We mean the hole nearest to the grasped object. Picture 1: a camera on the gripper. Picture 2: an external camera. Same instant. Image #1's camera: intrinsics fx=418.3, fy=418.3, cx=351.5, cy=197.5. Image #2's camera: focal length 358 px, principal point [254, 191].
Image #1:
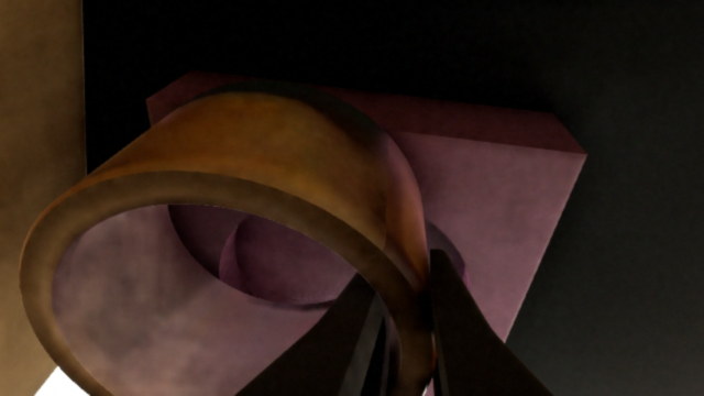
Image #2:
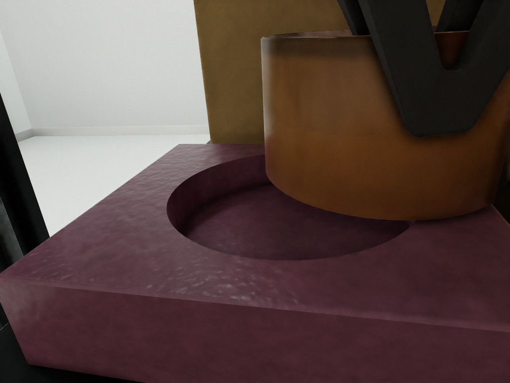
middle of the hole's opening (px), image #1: [342, 296]
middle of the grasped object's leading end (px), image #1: [281, 219]
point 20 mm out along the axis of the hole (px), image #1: [333, 345]
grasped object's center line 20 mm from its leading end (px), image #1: [263, 262]
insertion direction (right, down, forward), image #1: [0.10, -0.53, 0.84]
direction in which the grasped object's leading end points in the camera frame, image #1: [0.09, -0.52, 0.85]
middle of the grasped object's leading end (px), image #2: [374, 167]
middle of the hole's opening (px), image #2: [289, 189]
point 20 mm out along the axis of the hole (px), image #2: [287, 134]
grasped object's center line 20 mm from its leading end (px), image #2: [380, 114]
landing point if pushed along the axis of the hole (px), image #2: [374, 170]
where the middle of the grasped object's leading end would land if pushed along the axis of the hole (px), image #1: [282, 216]

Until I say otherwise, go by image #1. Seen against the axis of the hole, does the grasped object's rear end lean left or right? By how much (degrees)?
0.6° right

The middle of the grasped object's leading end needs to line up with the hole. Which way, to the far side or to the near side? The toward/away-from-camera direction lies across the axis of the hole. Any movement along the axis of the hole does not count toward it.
far side

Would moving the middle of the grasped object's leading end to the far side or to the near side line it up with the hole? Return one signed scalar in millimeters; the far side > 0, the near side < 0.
26.6

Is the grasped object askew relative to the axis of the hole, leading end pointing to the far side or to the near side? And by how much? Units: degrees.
1.3° to the far side

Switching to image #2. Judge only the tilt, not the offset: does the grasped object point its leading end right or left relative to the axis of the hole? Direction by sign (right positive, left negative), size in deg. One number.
-1.2
